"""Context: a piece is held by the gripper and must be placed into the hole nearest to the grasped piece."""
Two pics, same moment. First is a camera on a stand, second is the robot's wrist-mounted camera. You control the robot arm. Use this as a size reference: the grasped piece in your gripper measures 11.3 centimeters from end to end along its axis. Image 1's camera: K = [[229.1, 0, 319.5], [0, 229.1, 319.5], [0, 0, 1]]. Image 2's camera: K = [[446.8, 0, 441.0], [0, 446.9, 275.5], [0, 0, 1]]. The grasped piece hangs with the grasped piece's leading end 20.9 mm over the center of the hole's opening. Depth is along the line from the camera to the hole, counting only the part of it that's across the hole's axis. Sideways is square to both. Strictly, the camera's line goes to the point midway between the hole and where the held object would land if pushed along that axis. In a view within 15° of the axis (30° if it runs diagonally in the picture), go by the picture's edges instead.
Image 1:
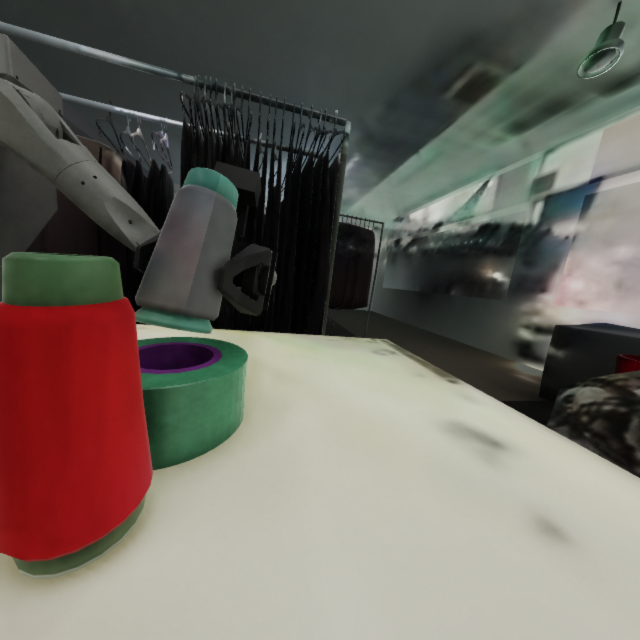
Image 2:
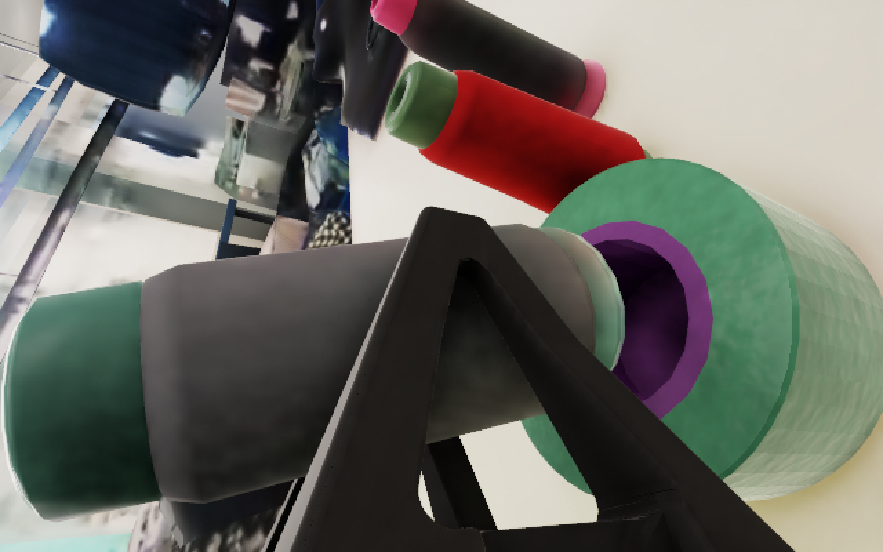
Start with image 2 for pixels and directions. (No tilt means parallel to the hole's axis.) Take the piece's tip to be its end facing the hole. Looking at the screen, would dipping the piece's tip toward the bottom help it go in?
Yes
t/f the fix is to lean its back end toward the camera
false
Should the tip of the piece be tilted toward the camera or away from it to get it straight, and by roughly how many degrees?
Toward the camera, 3.1°
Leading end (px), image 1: [174, 327]
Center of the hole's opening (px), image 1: [173, 355]
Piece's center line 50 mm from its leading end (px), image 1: [191, 260]
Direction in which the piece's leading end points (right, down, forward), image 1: [-0.20, 0.98, -0.09]
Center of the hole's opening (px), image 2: [603, 320]
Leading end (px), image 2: [552, 310]
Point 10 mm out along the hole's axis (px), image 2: [580, 315]
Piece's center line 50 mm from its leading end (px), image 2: [392, 334]
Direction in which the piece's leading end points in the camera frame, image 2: [0.87, -0.07, 0.49]
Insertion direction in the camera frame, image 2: [0.87, 0.19, 0.46]
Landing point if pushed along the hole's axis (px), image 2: [603, 320]
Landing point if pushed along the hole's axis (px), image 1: [174, 355]
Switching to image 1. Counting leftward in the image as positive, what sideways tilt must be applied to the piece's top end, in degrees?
12.1°
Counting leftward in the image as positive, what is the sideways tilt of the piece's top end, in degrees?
-12.1°
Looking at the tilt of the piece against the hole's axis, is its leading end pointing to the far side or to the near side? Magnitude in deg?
Near side, 10.0 degrees
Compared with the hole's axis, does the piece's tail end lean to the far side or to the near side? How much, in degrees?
Far side, 10.0 degrees
